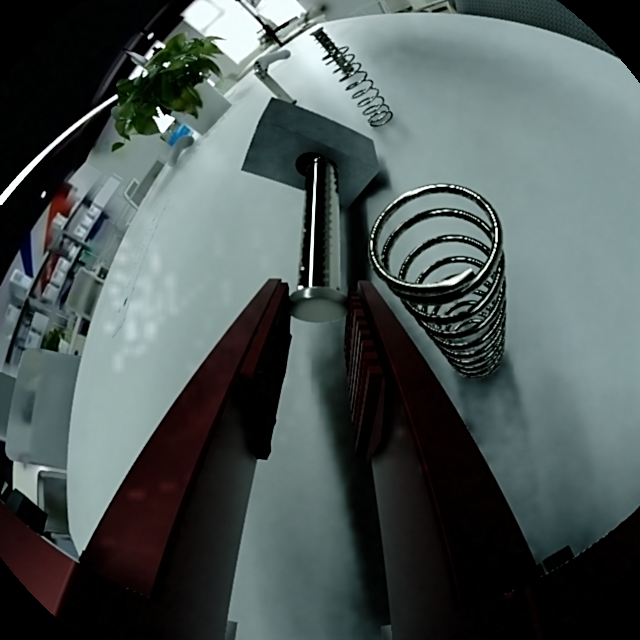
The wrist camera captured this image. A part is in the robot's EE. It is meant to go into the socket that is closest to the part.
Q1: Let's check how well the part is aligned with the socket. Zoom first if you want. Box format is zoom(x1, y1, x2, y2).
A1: zoom(240, 130, 370, 260)
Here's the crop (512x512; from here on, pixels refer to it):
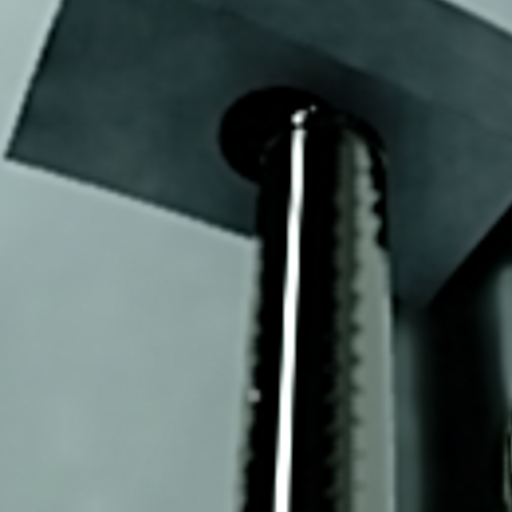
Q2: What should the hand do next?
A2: Swing the part's rear end 2° towards the camera, pivoting on its leading end. Shift the part 4 mm left. Then push it straight in.
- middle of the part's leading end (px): x=323, y=154
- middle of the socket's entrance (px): x=281, y=139
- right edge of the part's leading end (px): x=384, y=159
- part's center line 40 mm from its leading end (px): x=313, y=478
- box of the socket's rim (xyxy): [218, 87, 344, 187]
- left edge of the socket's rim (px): x=218, y=135
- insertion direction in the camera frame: [0.03, -0.91, 0.41]
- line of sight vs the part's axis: 37°
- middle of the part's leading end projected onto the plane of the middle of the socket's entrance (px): x=324, y=140
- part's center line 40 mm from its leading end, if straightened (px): x=306, y=463
